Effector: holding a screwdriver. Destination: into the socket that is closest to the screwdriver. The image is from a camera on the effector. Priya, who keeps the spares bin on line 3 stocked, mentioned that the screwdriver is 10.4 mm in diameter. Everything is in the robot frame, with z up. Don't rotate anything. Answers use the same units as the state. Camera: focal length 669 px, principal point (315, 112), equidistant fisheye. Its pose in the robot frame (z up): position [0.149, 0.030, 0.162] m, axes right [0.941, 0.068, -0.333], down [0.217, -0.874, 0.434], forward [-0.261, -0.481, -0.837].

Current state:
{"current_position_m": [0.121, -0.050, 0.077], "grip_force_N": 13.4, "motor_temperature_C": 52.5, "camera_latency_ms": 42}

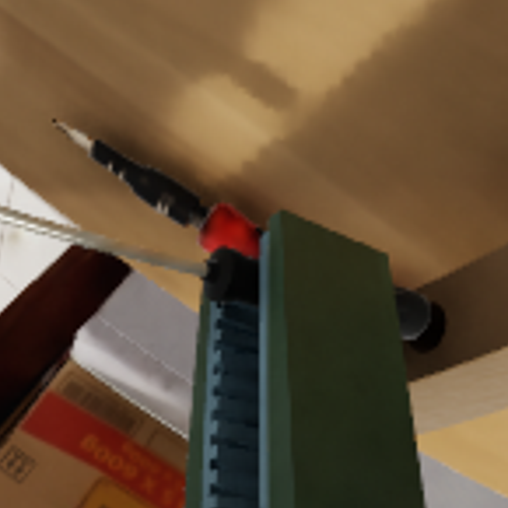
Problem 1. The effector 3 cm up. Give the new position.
[0.121, -0.050, 0.107]
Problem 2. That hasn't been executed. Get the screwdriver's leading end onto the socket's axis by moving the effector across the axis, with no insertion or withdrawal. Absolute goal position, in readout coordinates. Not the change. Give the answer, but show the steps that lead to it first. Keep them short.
Now at [0.121, -0.050, 0.077]
Move by [0.000, -0.001, 0.001]
x: 0.121 + 0.000 = 0.121
y: -0.050 - 0.001 = -0.051
z: 0.077 + 0.001 = 0.078
Answer: [0.121, -0.051, 0.078]
